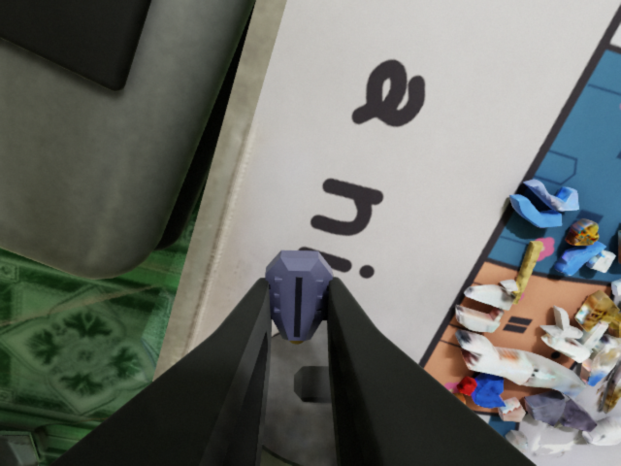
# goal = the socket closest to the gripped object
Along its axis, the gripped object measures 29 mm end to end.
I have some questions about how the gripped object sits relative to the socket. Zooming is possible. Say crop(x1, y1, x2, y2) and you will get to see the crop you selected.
crop(160, 200, 380, 420)
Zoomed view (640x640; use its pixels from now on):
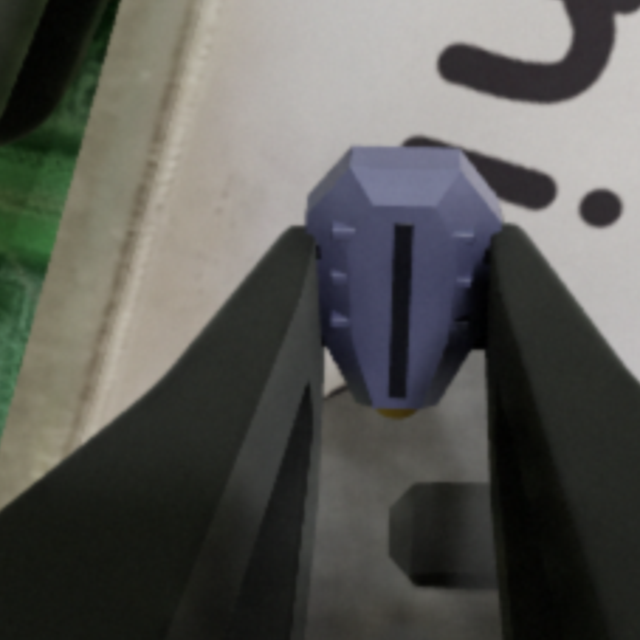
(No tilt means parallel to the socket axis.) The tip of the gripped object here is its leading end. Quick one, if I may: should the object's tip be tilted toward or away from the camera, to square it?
Toward
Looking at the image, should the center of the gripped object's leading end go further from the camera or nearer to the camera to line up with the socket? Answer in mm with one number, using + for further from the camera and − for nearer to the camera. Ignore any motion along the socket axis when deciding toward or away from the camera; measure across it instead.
1
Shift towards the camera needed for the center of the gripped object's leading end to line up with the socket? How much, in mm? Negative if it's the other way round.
-1
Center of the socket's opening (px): (492, 533)
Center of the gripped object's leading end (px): (396, 402)
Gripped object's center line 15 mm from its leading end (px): (401, 281)
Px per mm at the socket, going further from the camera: 6.8
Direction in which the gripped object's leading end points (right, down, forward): [-0.04, 0.89, 0.45]
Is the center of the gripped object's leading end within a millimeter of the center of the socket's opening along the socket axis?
No
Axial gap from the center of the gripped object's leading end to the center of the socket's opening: 17 mm
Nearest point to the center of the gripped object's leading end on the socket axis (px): (503, 404)
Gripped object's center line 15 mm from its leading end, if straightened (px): (401, 276)
